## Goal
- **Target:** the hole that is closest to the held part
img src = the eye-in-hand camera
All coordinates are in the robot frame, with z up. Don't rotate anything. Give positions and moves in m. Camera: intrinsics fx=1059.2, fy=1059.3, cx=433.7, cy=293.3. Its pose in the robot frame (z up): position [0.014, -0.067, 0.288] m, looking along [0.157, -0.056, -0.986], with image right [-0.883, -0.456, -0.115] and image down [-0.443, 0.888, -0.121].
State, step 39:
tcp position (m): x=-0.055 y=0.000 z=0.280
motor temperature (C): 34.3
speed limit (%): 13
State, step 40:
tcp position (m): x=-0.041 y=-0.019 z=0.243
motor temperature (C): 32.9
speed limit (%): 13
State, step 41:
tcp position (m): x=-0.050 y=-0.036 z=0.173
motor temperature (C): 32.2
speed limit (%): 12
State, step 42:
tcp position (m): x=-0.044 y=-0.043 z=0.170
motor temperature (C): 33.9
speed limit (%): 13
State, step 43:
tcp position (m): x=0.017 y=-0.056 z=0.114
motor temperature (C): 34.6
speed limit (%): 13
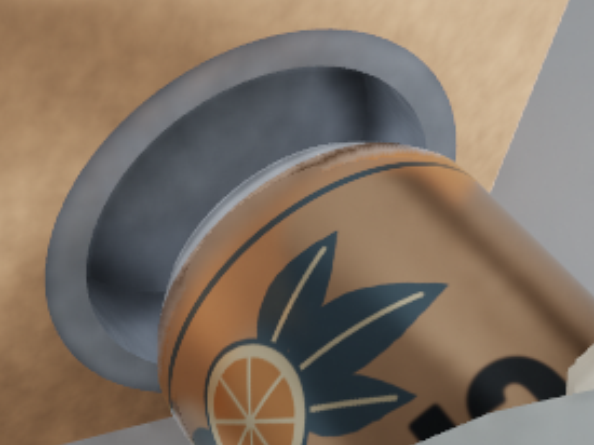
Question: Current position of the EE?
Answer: x=0.017 y=-0.056 z=0.114

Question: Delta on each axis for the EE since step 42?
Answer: x=0.061 y=-0.013 z=-0.056

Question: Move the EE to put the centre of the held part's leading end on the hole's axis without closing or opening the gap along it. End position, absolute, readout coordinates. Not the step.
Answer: x=0.018 y=-0.057 z=0.118

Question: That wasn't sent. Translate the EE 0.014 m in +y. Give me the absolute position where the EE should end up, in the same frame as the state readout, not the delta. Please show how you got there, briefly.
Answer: Now at x=0.017 y=-0.056 z=0.114
Move by x=0.000 y=0.014 z=0.000
x: 0.017 + 0.000 = 0.017
y: -0.056 + 0.014 = -0.042
z: 0.114 + 0.000 = 0.114
Answer: x=0.017 y=-0.042 z=0.114
